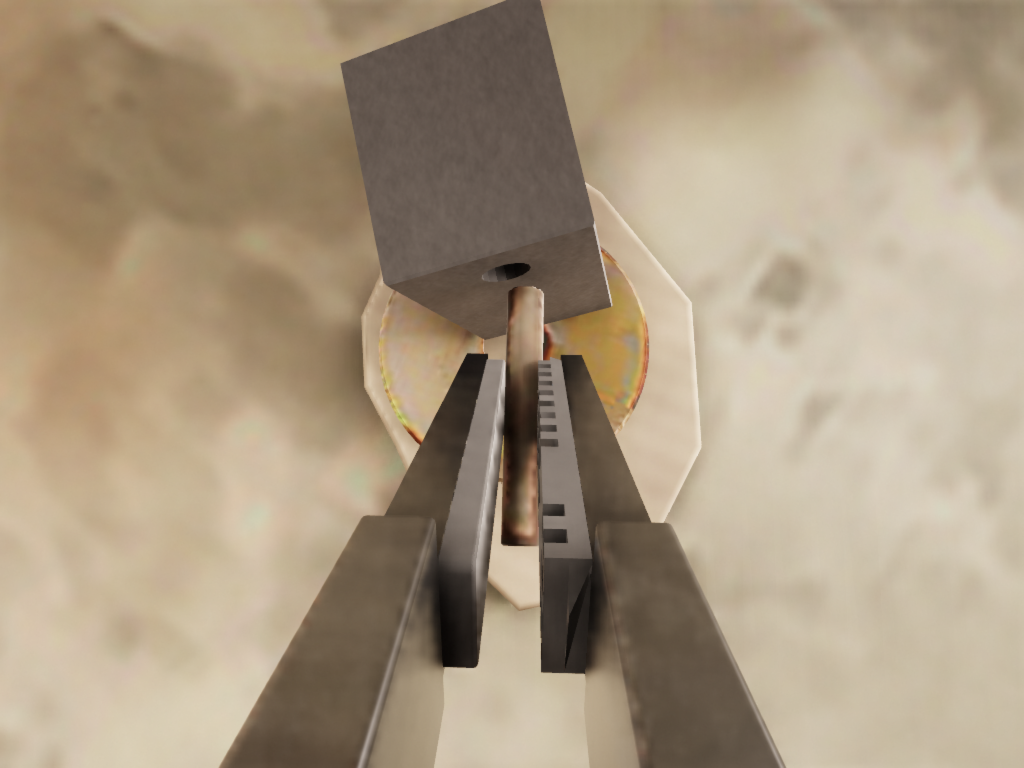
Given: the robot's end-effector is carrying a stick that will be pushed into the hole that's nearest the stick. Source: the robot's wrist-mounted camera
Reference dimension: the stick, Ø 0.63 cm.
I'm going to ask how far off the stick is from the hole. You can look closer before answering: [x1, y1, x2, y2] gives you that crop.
[420, 230, 660, 470]
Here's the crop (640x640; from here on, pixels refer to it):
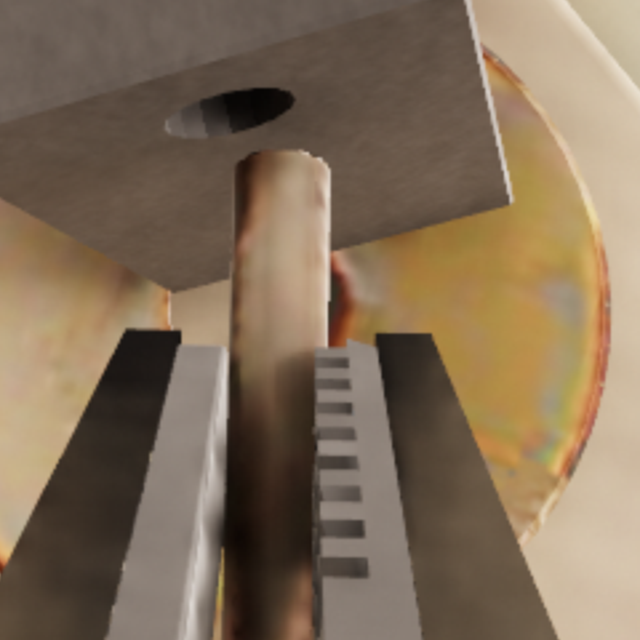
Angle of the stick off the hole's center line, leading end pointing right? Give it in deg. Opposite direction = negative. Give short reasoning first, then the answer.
Leading end at (281, 166)
30 mm back along its center line: (273, 618)
If it were straight, that would be at (382, 610)
The difference has a component of 106.5 px left
At about 15.88 px/mm, that's 106.5 / 15.88 = 6.7 mm
Its tail end leans asin(6.7 / 30) = 13° that way, so its leading end points right
Answer: 13
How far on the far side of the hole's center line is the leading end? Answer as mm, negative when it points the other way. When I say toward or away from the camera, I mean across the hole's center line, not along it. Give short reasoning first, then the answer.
Leading end at (281, 166), hole at (229, 113)
Gap along the axis ≈ 3.4 mm
Pushed straight in, it lands at (270, 118)
Its miss has a component of 14.0 px farther from the camera
Scale that way ≈ 4.58 px/mm
Offset = 14.0 / 4.58 = 3.1 mm
Answer: 3.1
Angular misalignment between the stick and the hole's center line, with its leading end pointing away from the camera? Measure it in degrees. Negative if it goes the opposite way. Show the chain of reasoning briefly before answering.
If it were straight, the stick would be seen about 75° from end-on
It's seen about 66° from end-on
Its tail end leans 75 - 66 = 9° closer to the camera, so its leading end points farther from the camera
Answer: 9
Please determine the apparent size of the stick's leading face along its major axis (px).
96 px
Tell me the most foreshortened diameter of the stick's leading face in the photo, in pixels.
39 px
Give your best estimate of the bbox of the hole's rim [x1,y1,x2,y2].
[164, 88, 294, 137]
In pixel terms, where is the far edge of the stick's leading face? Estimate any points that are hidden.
(283, 185)
